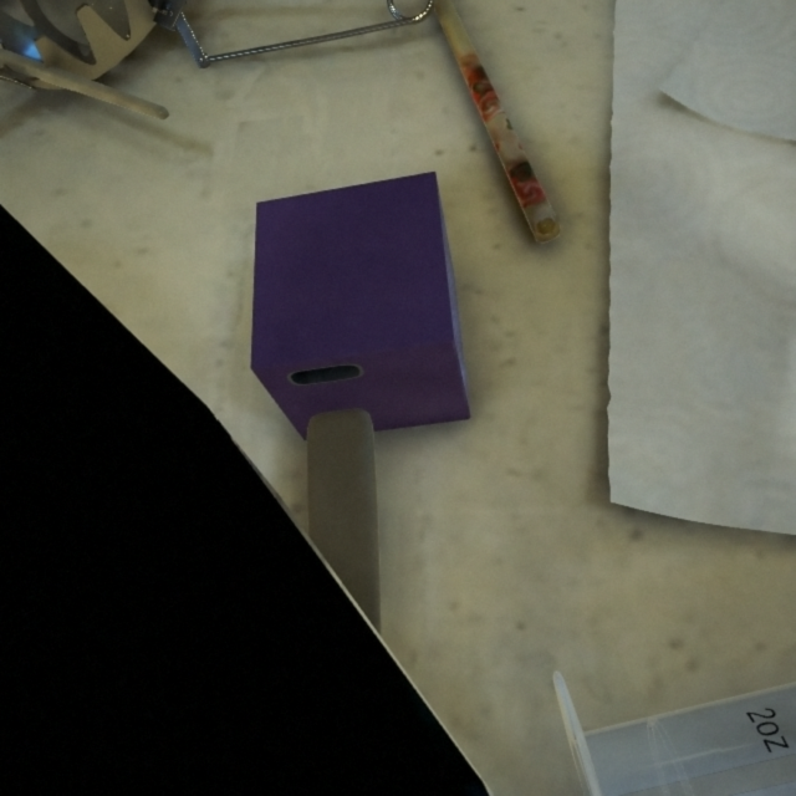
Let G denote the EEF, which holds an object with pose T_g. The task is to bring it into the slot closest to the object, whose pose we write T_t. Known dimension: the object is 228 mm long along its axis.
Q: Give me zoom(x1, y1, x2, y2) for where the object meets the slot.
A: zoom(150, 310, 480, 640)
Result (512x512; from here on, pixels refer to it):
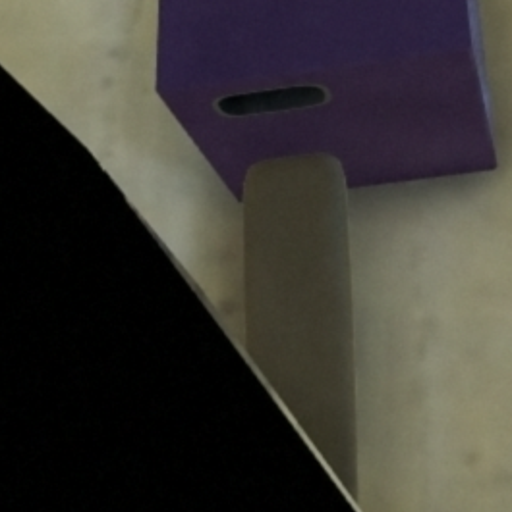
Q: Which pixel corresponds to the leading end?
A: (293, 158)
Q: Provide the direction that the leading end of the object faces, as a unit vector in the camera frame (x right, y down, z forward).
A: [-0.06, -0.91, 0.41]
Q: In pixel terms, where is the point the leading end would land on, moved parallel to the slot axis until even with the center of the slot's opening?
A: (292, 96)
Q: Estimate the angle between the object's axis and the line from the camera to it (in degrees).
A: 67°
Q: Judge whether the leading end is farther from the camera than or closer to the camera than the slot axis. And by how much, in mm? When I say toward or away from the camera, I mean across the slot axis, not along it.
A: closer, 1.1 mm
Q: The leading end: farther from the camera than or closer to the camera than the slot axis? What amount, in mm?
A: closer, 1.1 mm
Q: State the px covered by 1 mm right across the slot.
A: 6.8
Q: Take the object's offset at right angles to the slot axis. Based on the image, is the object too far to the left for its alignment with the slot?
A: No
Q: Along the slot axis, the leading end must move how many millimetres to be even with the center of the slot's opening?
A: 10.0 mm
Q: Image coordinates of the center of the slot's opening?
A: (271, 100)
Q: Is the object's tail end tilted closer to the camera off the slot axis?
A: no
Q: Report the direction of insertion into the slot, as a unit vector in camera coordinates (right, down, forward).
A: [-0.06, -0.89, 0.45]
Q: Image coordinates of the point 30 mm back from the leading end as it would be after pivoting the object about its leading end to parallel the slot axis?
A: (299, 364)
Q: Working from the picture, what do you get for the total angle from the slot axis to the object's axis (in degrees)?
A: 3°
